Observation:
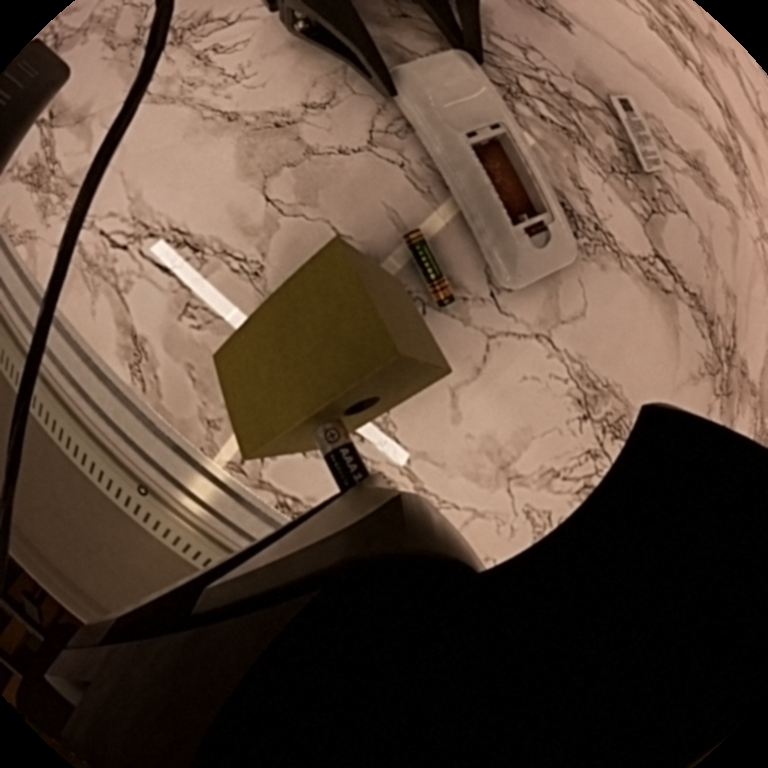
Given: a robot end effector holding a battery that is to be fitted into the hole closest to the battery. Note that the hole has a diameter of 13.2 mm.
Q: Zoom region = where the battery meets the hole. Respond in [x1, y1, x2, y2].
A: [210, 350, 410, 550]
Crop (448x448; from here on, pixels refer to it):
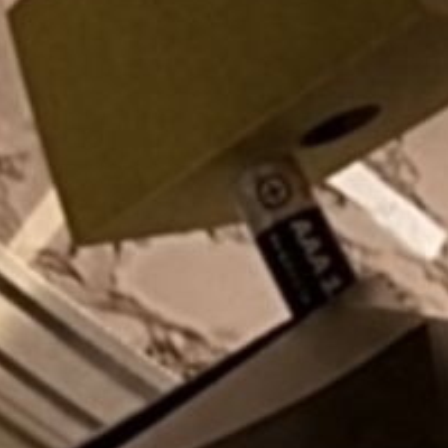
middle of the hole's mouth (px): (339, 126)
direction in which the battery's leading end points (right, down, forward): [-0.48, -0.82, 0.32]
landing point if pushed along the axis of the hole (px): (252, 150)
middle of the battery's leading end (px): (258, 166)
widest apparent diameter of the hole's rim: 90 px
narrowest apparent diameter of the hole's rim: 23 px
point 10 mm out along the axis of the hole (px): (368, 188)
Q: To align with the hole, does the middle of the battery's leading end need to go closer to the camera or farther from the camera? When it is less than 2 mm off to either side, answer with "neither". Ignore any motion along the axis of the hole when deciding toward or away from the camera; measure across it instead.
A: farther
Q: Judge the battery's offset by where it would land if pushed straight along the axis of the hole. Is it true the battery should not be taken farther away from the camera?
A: No
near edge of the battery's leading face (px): (251, 156)
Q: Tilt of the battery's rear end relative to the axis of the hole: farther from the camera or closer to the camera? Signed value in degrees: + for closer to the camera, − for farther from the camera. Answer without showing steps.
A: +3
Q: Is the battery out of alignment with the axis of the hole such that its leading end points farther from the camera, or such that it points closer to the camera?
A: farther
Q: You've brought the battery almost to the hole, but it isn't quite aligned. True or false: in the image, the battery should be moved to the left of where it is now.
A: False
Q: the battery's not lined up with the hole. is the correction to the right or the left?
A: to the right
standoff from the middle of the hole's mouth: 2 mm
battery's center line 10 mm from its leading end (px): (291, 231)
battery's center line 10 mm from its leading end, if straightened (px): (287, 233)
